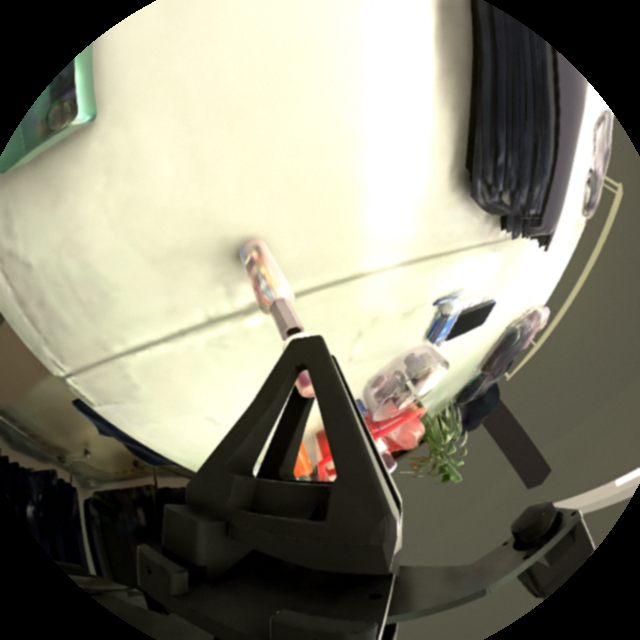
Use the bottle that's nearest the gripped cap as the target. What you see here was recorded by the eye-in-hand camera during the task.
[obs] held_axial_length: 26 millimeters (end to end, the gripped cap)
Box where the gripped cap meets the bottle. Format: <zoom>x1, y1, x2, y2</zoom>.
<zoom>240, 290, 340, 390</zoom>
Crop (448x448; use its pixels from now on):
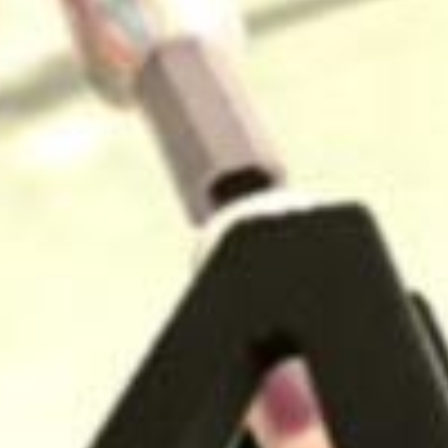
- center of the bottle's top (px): (237, 197)
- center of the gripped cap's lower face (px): (259, 240)
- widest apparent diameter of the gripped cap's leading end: 155 px
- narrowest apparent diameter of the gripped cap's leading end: 94 px
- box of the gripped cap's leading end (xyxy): [184, 184, 331, 292]
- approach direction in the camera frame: [-0.41, -0.64, 0.65]
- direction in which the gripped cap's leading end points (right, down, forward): [-0.39, -0.66, 0.64]
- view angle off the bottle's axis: 50°
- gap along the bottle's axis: 9.5 mm
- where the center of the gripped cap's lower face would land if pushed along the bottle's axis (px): (230, 181)

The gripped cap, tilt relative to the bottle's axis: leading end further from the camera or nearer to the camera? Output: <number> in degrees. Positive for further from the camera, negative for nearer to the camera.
-1

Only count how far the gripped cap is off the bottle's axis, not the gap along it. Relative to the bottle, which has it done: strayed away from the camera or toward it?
toward

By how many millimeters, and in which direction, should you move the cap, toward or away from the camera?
3.1 mm away from the camera
